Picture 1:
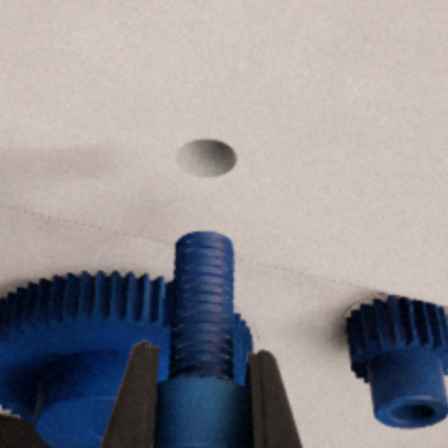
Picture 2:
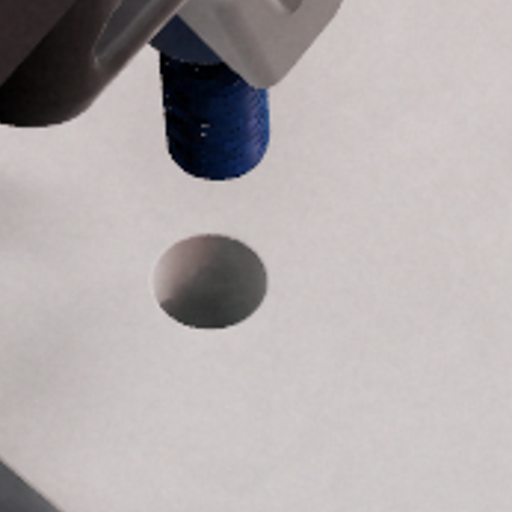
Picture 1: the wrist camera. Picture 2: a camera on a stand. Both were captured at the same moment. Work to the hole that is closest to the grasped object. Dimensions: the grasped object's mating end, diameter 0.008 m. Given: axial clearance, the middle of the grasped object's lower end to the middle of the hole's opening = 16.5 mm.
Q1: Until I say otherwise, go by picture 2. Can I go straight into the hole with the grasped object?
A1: No. Swing the grasped object's tail end 3° right and 3° away from the camera, pivoting on its leading end. Move the grasped object 0.7 mm left and 1.7 mm towards the camera. Then slide it straight in.
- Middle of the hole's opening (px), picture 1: (205, 159)
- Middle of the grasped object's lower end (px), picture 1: (204, 246)
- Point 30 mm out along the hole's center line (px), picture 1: (204, 346)
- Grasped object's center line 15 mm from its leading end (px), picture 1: (201, 354)
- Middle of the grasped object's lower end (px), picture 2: (218, 141)
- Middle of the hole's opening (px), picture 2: (209, 281)
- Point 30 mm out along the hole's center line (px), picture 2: (210, 53)
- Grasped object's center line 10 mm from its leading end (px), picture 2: (213, 70)
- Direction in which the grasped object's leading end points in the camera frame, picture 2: [0.02, 0.58, 0.81]
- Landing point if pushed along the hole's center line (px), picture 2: (217, 263)
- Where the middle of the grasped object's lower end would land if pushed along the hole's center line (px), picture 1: (205, 151)

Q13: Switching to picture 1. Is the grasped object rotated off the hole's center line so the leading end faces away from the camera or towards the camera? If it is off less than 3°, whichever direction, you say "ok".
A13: Towards

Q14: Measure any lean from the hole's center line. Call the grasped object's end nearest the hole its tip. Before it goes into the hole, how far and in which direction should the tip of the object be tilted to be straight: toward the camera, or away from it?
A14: 4° away from the camera
